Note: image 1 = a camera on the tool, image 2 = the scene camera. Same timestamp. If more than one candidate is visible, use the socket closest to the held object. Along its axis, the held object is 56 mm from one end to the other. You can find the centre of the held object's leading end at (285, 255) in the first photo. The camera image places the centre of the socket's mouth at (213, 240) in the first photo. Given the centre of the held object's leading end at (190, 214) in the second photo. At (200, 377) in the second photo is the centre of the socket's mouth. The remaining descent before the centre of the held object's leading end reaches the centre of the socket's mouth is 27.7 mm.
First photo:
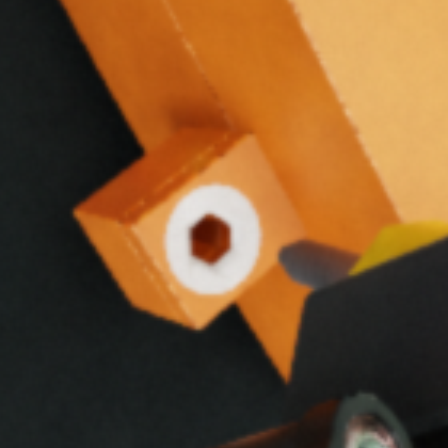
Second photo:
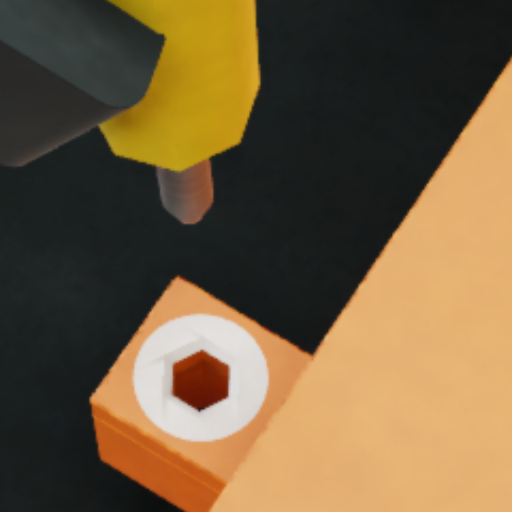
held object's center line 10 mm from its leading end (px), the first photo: (334, 271)
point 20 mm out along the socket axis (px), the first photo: (294, 258)
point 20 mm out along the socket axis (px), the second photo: (200, 307)
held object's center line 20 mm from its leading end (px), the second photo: (174, 110)
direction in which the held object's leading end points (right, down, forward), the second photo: [0.01, 0.27, 0.96]
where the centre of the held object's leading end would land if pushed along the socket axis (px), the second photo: (191, 322)
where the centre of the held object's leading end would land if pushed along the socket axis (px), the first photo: (172, 229)
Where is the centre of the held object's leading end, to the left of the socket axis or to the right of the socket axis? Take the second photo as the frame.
left
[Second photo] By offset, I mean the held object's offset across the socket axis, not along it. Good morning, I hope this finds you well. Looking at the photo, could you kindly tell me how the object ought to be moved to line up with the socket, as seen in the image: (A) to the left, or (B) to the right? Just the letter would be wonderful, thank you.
B
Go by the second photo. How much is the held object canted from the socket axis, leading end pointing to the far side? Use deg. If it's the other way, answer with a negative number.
-1
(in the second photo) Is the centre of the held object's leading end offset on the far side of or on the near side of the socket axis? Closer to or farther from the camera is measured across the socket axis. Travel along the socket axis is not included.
far side
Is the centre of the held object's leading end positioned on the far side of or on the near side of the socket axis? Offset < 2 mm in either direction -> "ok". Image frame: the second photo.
far side
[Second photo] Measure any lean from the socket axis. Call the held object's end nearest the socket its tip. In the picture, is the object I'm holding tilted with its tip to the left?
No
